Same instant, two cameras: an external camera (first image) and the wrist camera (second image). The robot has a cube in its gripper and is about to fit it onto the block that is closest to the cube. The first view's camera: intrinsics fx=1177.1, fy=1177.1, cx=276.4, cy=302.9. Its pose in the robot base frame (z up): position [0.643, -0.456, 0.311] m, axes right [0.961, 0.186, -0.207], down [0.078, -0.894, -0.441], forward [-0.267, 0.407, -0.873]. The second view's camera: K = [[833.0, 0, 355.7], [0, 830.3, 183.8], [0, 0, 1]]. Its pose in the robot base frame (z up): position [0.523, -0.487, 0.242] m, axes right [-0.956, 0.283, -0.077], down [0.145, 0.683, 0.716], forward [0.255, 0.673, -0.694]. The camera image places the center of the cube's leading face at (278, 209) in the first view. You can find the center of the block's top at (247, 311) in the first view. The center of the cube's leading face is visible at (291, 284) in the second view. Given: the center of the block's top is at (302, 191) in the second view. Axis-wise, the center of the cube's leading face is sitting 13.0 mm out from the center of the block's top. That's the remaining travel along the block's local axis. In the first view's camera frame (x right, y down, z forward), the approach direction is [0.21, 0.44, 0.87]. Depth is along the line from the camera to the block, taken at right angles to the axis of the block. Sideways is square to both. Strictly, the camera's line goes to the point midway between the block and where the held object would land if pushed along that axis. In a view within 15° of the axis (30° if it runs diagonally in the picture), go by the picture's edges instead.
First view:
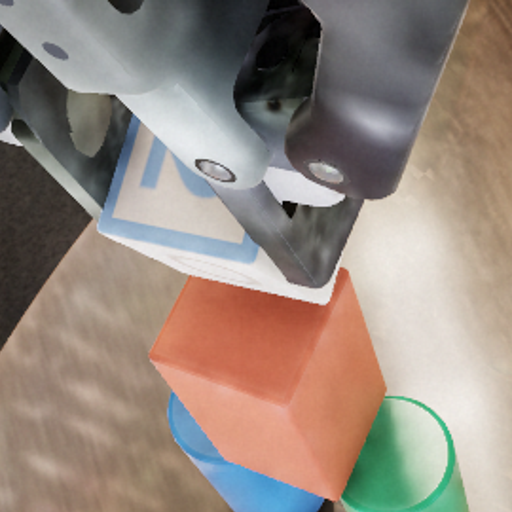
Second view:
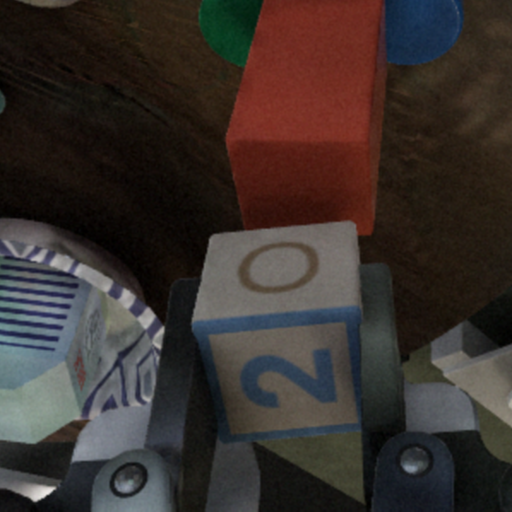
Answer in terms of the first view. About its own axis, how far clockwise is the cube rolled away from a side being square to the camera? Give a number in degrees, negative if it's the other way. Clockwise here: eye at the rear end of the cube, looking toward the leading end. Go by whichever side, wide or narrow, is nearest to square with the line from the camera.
-20
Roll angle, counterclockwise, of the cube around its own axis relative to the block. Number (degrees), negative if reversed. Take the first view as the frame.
3
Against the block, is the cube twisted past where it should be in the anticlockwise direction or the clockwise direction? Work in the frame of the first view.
anticlockwise
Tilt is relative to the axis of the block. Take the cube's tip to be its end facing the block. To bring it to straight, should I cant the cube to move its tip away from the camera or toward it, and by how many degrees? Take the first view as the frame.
Tip toward the camera, 7°
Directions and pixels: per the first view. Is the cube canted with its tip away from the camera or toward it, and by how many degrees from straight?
Tip away from the camera, 7°
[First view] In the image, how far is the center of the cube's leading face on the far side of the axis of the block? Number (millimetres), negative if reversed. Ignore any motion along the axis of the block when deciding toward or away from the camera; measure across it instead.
9.3
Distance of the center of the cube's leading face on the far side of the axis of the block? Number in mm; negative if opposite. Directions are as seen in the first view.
9.3
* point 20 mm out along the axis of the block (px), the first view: (220, 261)
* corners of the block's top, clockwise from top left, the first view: (212, 224), (350, 267), (285, 407), (143, 356)
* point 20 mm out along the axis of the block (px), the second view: (289, 264)
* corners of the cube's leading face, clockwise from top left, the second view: (209, 231), (355, 217), (367, 332), (233, 345)
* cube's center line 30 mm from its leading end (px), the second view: (286, 379)
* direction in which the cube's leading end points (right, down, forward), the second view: [-0.04, -0.48, 0.88]
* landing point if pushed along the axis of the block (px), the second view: (299, 238)
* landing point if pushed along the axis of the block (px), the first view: (292, 244)
